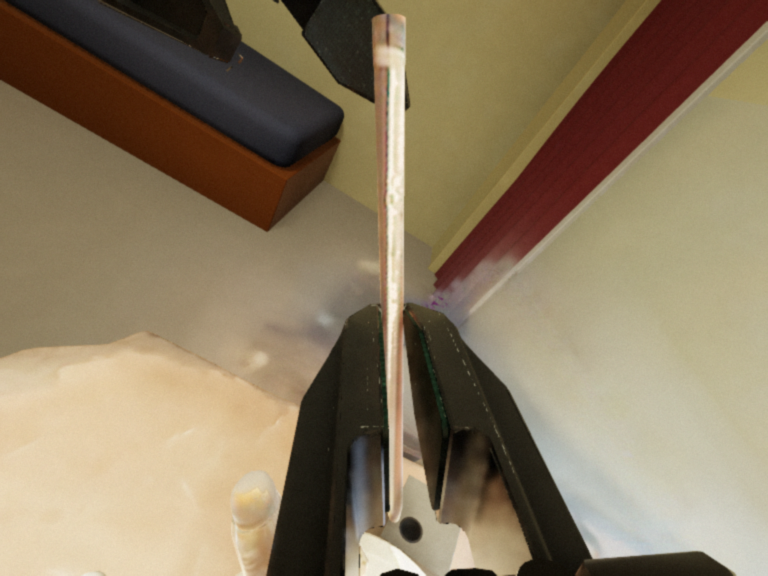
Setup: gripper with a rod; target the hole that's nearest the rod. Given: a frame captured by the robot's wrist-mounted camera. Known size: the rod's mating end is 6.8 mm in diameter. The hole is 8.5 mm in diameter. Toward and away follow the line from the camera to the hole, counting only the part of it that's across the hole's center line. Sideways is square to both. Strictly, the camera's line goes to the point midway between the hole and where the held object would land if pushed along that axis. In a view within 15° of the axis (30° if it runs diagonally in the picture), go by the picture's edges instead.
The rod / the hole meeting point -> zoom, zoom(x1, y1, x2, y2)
zoom(350, 460, 450, 560)
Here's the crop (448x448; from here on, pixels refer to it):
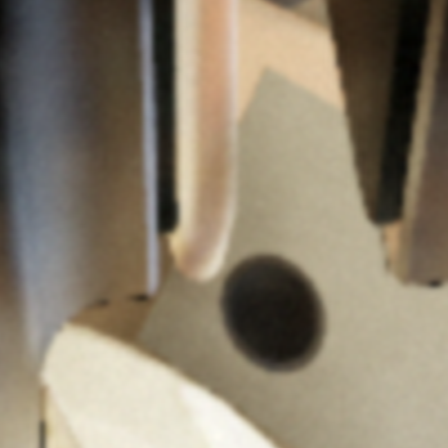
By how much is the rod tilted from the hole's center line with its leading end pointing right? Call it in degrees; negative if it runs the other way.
+11
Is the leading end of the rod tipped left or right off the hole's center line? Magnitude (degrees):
Right, 11 degrees
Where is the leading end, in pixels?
(199, 253)
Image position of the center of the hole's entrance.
(273, 311)
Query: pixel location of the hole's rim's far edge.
(287, 269)
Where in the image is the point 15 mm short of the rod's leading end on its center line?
(198, 153)
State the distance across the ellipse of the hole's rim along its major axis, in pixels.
103 px
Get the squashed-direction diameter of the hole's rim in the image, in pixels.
83 px
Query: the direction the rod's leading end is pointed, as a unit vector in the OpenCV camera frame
[0.02, 0.91, 0.42]
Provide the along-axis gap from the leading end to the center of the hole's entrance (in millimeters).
2.4 mm
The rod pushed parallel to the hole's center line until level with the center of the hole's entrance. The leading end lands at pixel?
(194, 268)
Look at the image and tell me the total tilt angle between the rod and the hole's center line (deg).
11 degrees
